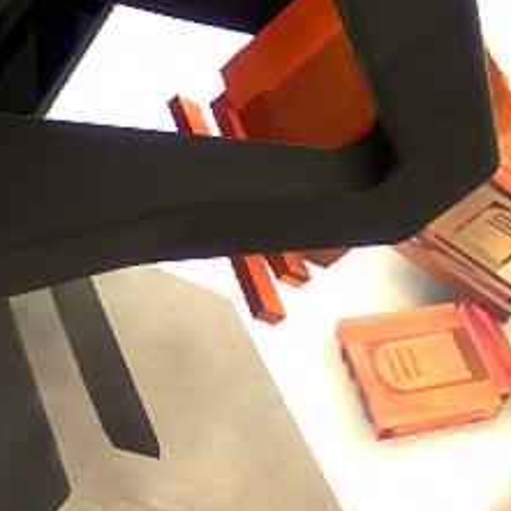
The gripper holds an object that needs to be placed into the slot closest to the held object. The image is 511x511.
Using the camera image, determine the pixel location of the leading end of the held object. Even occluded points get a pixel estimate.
(218, 209)

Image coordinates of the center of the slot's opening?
(96, 347)

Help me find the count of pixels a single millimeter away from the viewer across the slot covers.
3.8

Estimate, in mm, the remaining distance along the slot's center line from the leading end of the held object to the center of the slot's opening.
23.5 mm

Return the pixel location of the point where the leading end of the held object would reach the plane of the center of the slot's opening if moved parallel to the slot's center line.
(106, 350)

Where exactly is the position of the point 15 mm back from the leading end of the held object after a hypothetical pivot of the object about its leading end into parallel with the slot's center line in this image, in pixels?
(297, 109)

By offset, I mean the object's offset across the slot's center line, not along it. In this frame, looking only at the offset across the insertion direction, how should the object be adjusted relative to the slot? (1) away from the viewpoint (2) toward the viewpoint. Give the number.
2

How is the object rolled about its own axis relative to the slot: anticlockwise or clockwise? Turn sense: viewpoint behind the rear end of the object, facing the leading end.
anticlockwise

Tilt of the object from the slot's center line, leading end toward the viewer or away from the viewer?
away

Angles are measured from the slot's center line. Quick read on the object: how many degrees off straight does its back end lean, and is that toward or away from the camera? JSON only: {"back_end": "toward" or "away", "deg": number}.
{"back_end": "toward", "deg": 6}

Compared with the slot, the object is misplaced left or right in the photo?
Right

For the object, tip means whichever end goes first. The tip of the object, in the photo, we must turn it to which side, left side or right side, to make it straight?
right

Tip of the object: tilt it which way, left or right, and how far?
10° to the right

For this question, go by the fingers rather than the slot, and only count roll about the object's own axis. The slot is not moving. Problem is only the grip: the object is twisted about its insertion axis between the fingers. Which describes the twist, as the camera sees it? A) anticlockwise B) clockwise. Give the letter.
A

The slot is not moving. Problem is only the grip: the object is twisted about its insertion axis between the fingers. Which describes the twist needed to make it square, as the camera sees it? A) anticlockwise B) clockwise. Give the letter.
B
